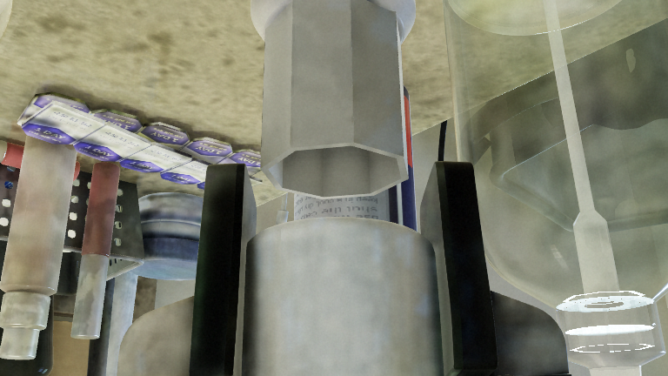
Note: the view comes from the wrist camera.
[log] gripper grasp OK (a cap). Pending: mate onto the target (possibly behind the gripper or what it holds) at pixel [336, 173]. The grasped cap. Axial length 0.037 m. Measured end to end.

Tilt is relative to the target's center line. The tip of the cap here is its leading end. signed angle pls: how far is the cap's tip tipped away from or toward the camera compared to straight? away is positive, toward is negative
+4°
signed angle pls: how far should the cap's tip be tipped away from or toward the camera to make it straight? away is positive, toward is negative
-4°
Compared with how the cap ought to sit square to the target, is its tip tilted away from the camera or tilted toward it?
Away from the camera
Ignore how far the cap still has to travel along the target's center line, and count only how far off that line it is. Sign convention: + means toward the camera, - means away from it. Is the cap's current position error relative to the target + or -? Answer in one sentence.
The error is +.
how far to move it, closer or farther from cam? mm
farther, 2.2 mm
